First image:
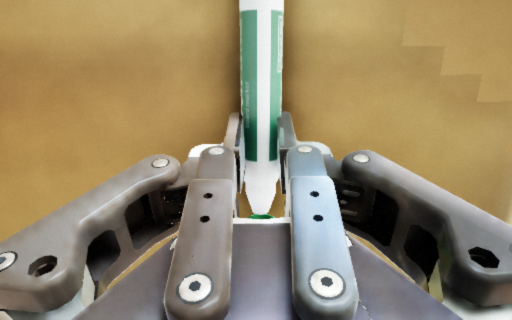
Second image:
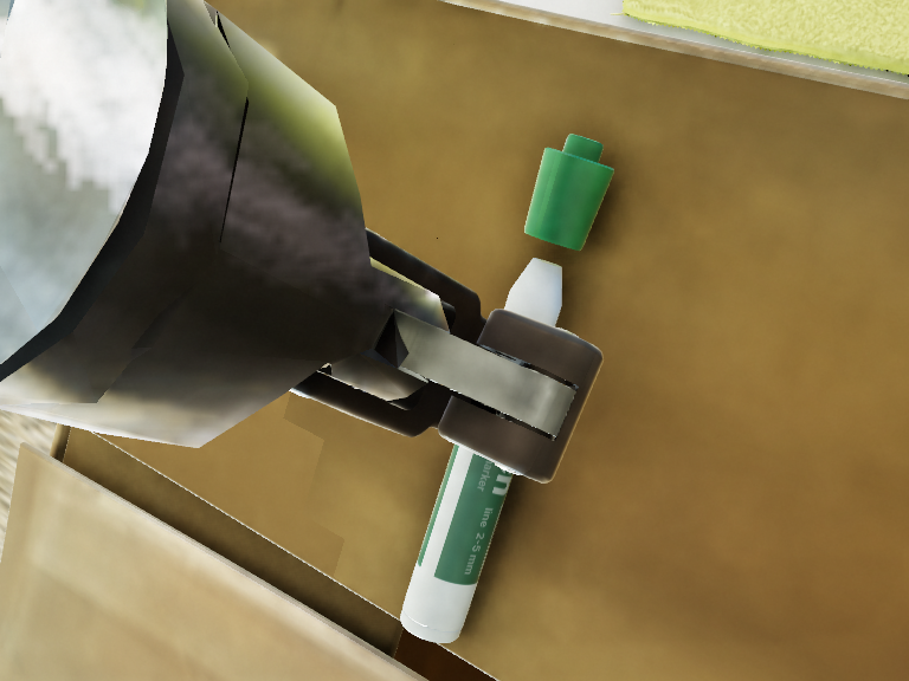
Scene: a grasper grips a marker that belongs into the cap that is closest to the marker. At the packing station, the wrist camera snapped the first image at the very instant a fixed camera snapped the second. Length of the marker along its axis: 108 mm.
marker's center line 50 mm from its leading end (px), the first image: [261, 109]
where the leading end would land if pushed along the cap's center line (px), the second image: [554, 242]
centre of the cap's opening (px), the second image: [552, 241]
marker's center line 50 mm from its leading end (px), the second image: [490, 436]
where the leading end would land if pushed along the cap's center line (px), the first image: [260, 221]
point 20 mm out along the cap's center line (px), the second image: [528, 312]
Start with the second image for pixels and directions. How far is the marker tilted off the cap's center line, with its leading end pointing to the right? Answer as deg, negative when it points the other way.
-1
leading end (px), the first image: [260, 210]
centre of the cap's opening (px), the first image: [261, 221]
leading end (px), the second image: [547, 262]
